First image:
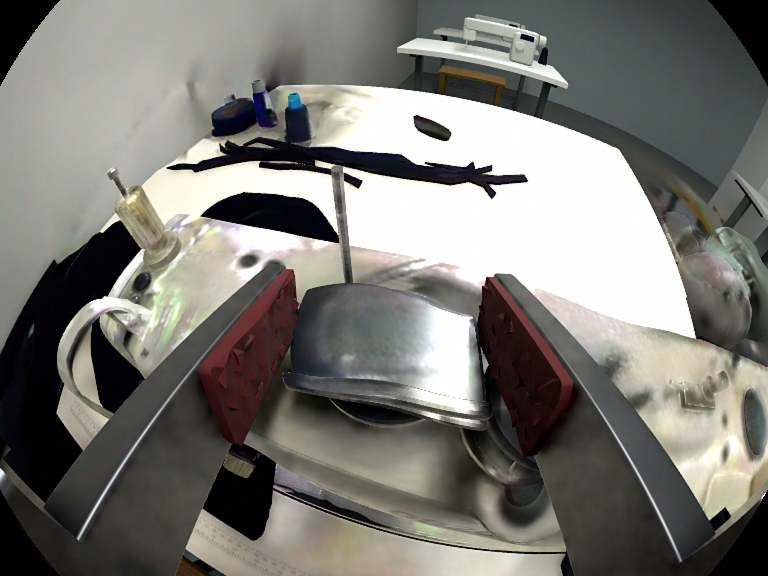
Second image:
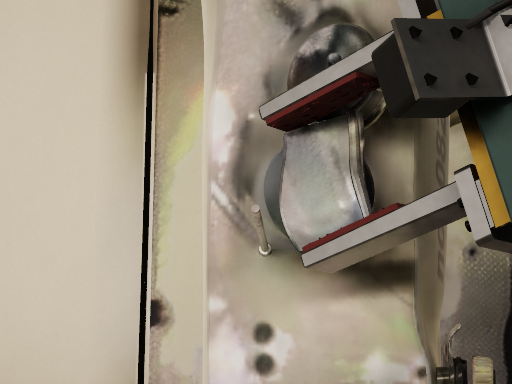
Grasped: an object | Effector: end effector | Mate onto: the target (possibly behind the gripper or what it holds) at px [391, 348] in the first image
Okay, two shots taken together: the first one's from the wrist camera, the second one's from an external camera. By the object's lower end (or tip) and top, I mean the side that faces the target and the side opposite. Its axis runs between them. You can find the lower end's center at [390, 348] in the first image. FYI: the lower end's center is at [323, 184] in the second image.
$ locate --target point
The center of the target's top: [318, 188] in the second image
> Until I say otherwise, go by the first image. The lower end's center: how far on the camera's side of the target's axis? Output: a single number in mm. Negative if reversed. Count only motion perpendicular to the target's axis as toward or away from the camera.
2
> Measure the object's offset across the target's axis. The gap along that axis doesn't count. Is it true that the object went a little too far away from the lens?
No
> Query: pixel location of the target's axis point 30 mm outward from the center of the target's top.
[395, 281]
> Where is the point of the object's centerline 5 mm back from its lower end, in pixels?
[390, 339]
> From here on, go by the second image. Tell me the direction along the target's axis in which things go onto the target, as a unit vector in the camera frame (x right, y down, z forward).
[0.07, 0.31, 0.95]
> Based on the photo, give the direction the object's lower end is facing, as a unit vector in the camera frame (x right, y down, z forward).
[0.06, 0.32, 0.95]
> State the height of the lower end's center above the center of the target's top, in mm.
5
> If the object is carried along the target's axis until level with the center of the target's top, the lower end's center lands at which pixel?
[323, 188]
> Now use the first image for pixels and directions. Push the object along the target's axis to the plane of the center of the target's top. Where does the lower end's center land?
[389, 355]
